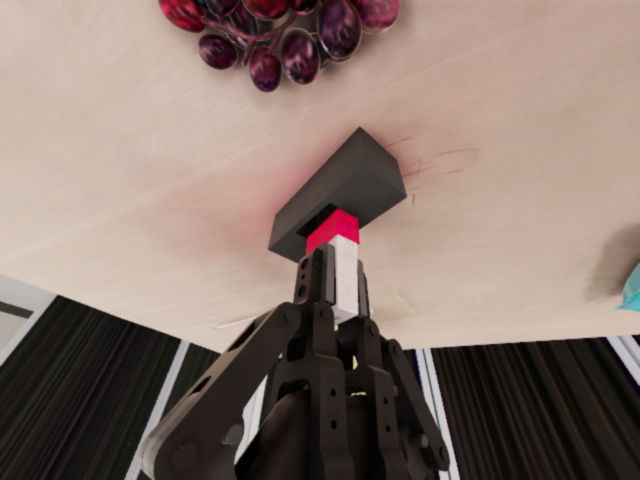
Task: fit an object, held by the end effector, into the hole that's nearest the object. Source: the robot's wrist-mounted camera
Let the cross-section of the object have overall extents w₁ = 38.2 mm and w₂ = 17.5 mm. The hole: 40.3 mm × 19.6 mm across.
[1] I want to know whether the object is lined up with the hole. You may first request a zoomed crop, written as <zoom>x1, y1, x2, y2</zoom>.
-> <zoom>260, 150, 410, 300</zoom>
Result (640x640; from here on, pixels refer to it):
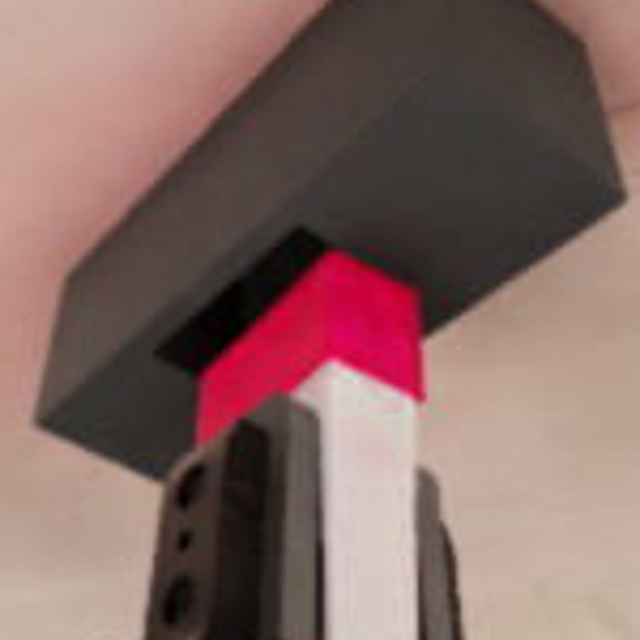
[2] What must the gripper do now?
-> Roll the object 6 degrees clockwise, as seen from its back end. Move the object 6.7 mm to the left. Then slide it straight in.
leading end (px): [305, 335]
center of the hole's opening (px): [265, 320]
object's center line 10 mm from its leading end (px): [304, 383]
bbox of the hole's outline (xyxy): [149, 223, 392, 399]
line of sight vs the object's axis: 49 degrees
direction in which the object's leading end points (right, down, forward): [0.05, -0.79, 0.61]
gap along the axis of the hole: 3.1 mm
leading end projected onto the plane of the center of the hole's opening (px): [305, 321]
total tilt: 1 degree
